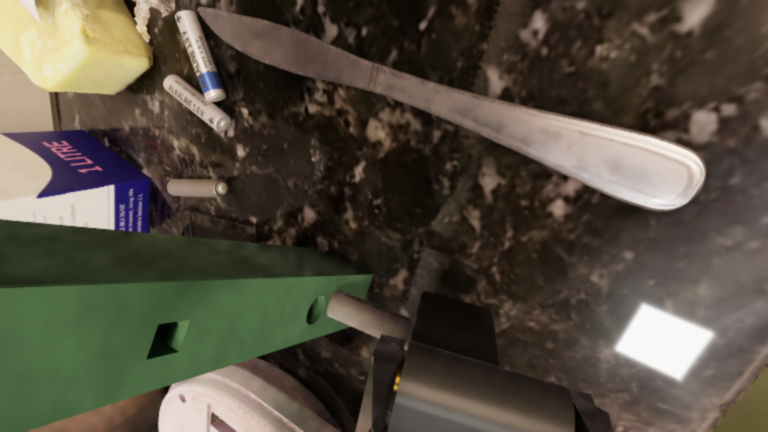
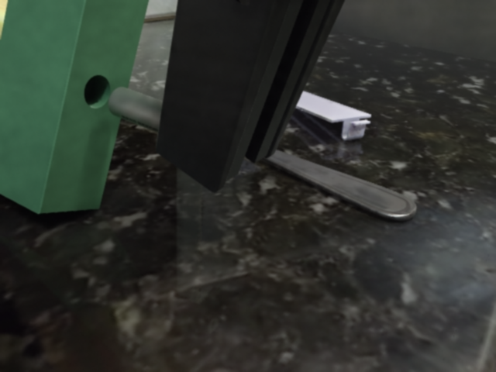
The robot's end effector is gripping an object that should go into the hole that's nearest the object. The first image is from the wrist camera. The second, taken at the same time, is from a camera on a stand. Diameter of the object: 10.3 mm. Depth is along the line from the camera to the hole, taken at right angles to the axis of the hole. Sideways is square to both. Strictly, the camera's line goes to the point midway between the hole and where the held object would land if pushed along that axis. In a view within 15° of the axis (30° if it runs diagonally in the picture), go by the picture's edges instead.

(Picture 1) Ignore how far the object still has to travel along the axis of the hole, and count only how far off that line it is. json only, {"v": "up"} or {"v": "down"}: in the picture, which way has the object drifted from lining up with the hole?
{"v": "up"}
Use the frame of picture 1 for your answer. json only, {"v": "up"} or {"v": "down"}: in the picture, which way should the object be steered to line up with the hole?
{"v": "down"}
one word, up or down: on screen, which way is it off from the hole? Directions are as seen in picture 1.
up
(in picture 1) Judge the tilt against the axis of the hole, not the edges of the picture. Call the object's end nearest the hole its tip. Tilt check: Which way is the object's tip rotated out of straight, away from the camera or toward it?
The tip is rotated 2° toward the camera.
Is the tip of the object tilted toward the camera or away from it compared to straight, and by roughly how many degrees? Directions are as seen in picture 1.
Toward the camera, 2°
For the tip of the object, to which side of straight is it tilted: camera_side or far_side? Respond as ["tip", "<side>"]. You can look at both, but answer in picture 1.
["tip", "camera_side"]
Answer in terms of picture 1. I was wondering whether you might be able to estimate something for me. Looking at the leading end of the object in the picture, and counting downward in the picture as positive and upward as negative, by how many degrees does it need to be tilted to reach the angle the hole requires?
-3°
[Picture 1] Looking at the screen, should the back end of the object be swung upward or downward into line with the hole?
downward
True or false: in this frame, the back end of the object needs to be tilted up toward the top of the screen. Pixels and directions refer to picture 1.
False
